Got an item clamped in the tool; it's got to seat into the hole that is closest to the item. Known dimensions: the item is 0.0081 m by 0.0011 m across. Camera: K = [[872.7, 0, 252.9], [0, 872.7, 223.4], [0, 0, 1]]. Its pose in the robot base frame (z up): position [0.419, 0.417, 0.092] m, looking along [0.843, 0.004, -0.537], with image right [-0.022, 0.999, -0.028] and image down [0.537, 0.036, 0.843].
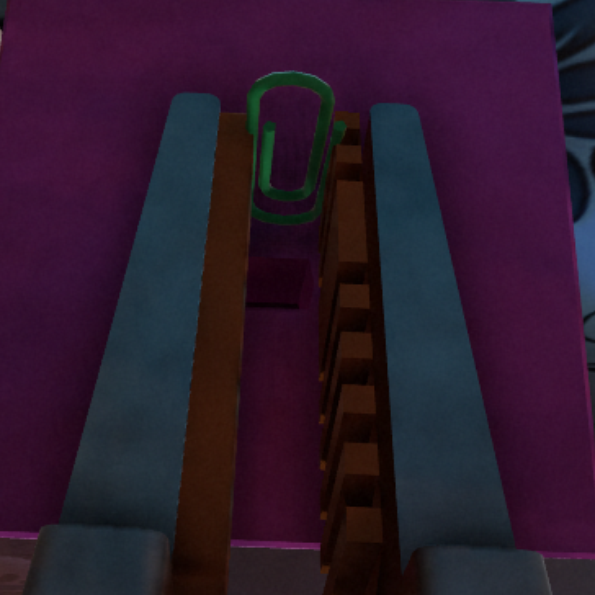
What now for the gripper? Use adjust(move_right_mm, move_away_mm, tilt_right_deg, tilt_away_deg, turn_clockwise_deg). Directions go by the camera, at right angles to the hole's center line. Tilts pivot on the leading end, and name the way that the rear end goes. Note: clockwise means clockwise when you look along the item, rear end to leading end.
adjust(-2.2, -6.3, 0, -1, -2)
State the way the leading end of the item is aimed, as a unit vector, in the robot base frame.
[0.98, -0.01, -0.20]
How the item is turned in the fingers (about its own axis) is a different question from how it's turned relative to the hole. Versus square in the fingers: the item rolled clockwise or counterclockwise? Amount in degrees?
clockwise, 1 degree
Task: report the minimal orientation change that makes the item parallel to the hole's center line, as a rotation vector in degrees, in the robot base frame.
[0, 1, 1]
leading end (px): (281, 221)
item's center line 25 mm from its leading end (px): (299, 104)
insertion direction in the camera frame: [-0.02, 0.35, 0.94]
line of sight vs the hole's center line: 17 degrees
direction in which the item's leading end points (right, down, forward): [-0.03, 0.36, 0.93]
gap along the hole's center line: 0.14 cm
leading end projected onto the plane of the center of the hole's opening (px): (280, 226)
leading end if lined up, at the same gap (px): (254, 277)
